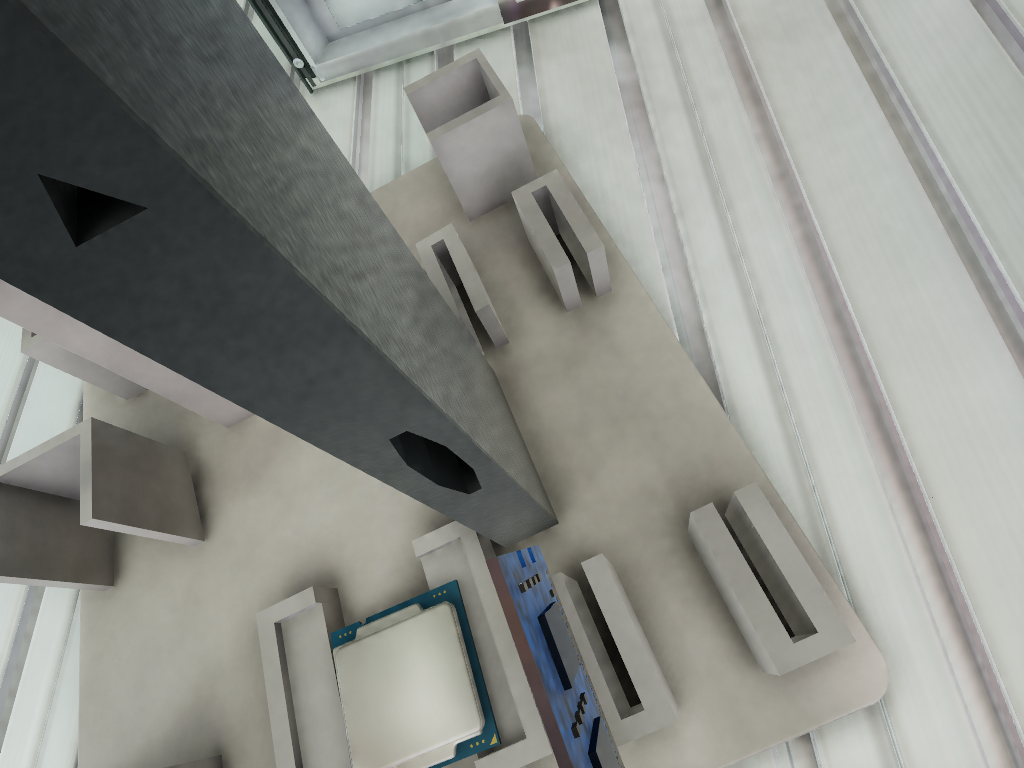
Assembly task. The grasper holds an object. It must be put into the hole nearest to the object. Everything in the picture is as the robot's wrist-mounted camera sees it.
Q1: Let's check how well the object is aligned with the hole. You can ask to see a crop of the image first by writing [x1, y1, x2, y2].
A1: [190, 138, 820, 768]
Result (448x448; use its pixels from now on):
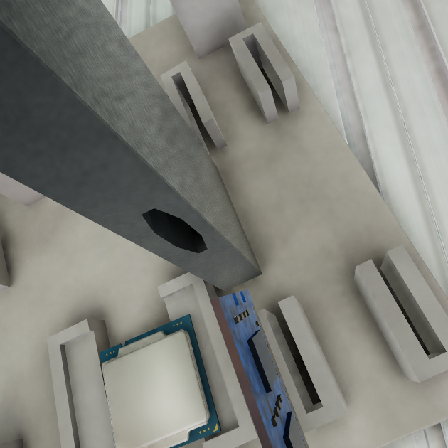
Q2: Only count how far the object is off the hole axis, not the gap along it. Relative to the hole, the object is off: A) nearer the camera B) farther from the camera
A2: A
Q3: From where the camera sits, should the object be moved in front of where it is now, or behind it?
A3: behind
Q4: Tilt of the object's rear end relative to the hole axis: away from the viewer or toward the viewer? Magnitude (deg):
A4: away, 12°
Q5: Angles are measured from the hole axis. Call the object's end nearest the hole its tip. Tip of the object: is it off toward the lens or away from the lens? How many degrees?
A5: Toward the lens, 12°
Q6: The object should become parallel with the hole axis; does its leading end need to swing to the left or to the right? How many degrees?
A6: 0°
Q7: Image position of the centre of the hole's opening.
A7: (179, 234)
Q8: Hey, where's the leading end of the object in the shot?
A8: (232, 293)
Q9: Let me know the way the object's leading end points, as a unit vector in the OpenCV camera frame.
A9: [-0.36, -0.89, 0.29]
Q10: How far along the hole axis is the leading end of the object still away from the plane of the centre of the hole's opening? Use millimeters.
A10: 19.9 mm
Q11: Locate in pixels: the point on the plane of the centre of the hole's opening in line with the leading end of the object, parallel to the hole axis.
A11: (198, 204)
